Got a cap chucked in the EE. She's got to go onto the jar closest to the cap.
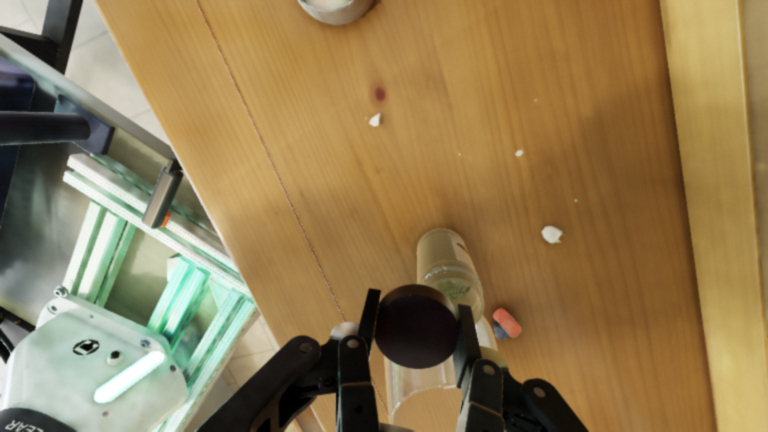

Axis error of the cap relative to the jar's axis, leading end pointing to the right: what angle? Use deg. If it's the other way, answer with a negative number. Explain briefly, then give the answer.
Leading end at (415, 320)
10 mm back along its center line: (415, 331)
If it were straight, that would be at (415, 332)
The difference has a component of 0.1 px to the right
At about 1.94 px/mm, that's 0.1 / 1.94 = 0.1 mm
Its rear end leans asin(0.1 / 10) = 1° that way, so its leading end points to the left
Answer: -1
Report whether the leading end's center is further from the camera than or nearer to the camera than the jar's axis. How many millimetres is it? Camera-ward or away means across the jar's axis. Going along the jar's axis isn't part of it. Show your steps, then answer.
Leading end at (415, 320), jar at (451, 306)
Gap along the axis ≈ 19.0 mm
Pushed straight on, it lands at (415, 300)
Its miss has a component of 7.5 px nearer to the camera
Scale that way ≈ 1.44 px/mm
Offset = 7.5 / 1.44 = 5.2 mm
Answer: nearer, 5.2 mm
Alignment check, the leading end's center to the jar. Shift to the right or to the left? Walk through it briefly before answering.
Leading end at (415, 320), jar at (451, 306)
Gap along the axis ≈ 19.0 mm
Pushed straight on, it lands at (415, 300)
Its miss has a component of 35.1 px to the left
Scale that way ≈ 1.67 px/mm
Offset = 35.1 / 1.67 = 21.0 mm
Answer: right
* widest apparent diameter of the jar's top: 65 px
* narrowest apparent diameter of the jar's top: 54 px
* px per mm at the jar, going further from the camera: 1.4
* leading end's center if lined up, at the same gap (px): (455, 326)
